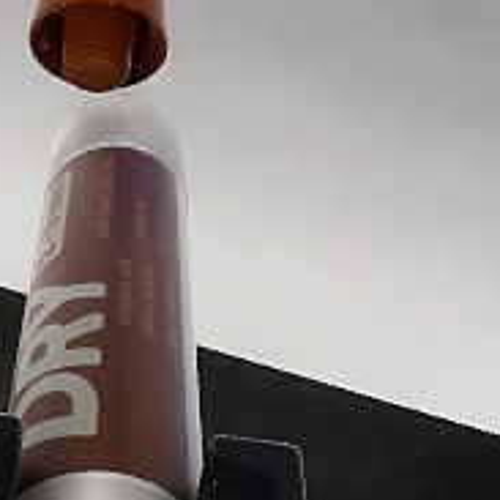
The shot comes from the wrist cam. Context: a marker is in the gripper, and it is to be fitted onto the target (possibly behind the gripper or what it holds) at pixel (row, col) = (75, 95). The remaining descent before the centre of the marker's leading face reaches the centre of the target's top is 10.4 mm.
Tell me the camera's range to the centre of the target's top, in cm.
18.2 cm

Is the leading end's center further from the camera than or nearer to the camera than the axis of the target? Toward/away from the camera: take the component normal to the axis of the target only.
further

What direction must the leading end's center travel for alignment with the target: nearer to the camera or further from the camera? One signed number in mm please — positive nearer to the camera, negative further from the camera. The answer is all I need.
4.0

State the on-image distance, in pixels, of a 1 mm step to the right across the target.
7.4

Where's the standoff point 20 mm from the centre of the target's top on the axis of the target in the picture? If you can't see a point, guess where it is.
(84, 197)

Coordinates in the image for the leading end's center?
(118, 157)

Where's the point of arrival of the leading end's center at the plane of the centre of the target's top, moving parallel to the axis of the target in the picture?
(122, 96)

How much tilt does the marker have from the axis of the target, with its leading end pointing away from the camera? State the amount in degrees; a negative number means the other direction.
31

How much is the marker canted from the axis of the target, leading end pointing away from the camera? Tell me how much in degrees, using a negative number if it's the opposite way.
31

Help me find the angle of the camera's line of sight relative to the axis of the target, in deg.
50°
